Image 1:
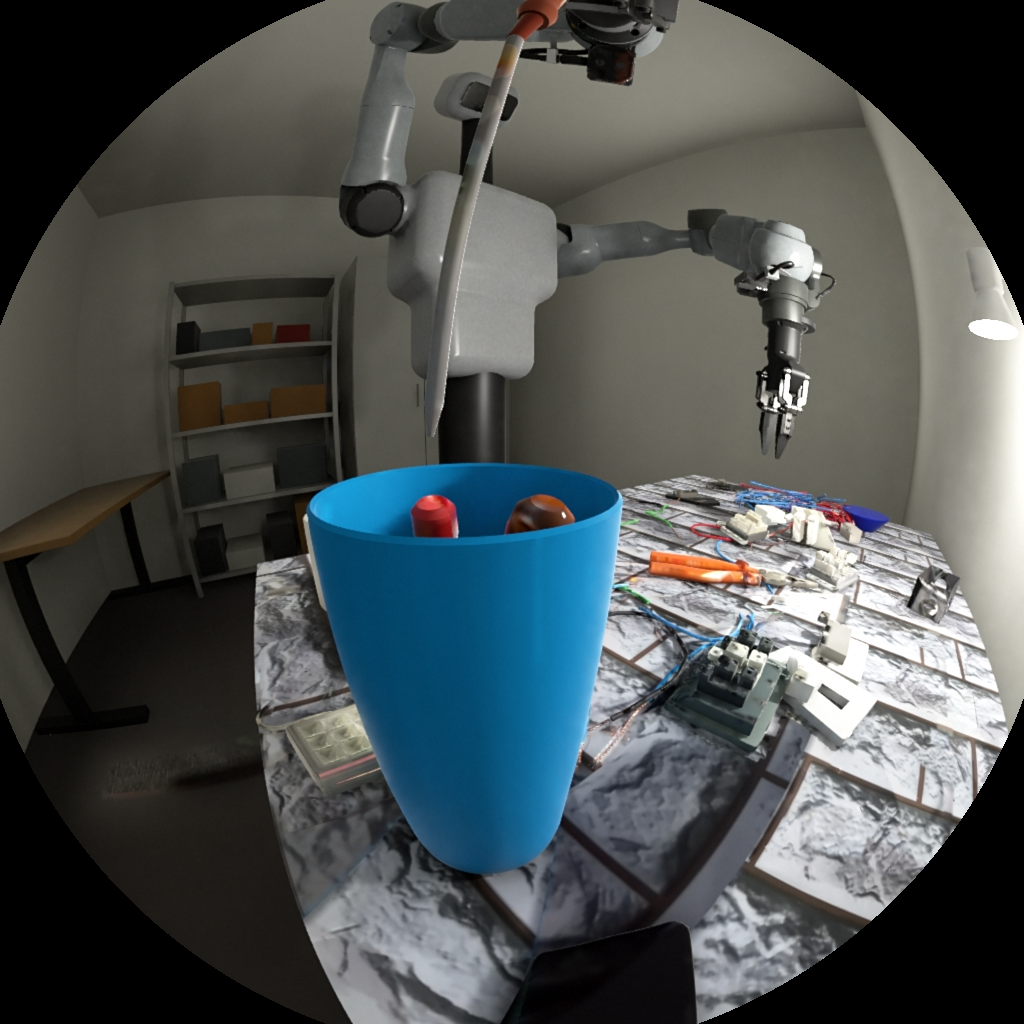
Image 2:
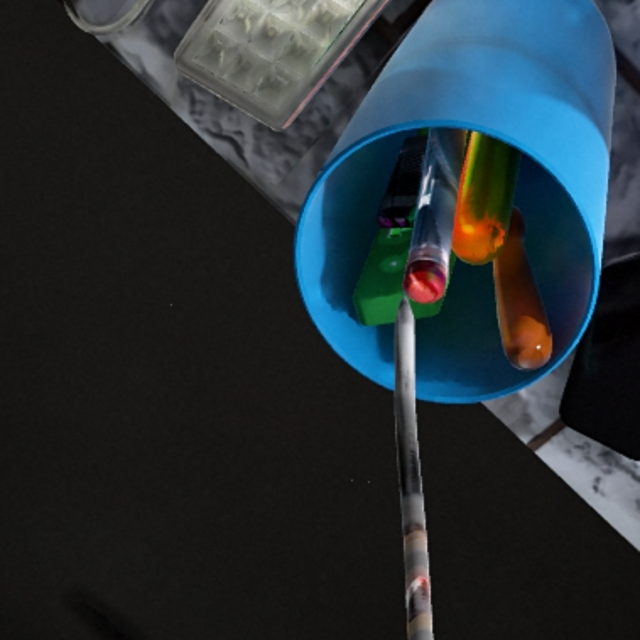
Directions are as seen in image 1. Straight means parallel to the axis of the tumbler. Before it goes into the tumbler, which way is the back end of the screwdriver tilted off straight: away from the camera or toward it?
The back end is tilted 8° toward the camera.
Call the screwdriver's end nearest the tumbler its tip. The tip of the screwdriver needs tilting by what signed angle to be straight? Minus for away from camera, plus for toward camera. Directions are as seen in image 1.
+8°
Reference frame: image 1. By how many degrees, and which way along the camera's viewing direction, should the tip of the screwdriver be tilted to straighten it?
8° toward the camera
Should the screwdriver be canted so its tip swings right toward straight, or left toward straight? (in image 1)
Right
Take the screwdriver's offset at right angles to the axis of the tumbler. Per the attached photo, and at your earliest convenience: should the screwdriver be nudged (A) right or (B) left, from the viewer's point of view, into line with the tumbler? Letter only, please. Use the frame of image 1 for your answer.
A
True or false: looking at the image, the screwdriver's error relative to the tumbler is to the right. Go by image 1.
False
